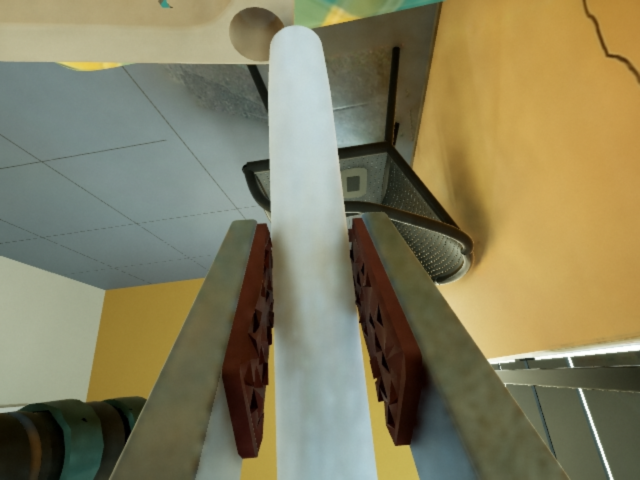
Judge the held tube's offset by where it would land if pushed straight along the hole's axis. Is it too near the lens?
No
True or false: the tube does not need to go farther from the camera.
True
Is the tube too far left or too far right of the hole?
right
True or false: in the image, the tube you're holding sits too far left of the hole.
False
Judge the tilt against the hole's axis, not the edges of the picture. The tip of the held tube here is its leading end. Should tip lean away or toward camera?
away
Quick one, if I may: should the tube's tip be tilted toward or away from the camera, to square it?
Away
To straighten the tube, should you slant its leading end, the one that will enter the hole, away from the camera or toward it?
away
